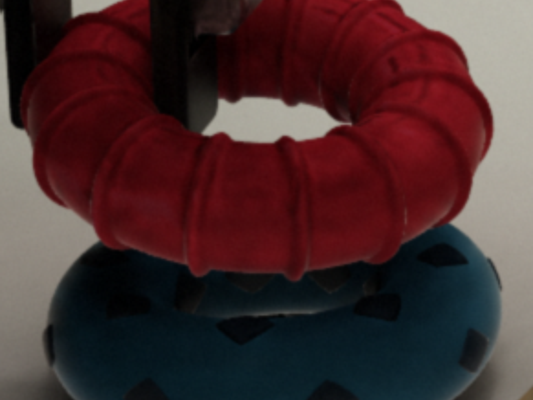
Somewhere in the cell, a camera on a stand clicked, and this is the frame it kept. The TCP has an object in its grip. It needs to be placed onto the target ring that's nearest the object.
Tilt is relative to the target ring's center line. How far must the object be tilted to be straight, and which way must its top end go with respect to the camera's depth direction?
10.6 degrees, top end away from the camera
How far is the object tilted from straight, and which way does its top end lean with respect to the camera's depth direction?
10.6 degrees, top end toward the camera
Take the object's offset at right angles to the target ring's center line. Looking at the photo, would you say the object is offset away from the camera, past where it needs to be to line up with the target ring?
No
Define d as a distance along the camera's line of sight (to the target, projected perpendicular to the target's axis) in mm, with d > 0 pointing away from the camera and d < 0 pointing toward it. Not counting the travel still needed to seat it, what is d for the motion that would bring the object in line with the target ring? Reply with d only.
3
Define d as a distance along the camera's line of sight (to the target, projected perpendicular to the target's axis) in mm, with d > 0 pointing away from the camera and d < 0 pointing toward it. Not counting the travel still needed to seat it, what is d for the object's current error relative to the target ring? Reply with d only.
-3
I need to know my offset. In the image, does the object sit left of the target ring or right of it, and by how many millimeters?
Left of it, 2 mm
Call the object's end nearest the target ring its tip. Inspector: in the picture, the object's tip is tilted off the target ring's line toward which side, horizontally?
Left
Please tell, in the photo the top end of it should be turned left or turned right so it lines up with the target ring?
left
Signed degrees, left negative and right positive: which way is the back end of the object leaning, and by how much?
+5.5°
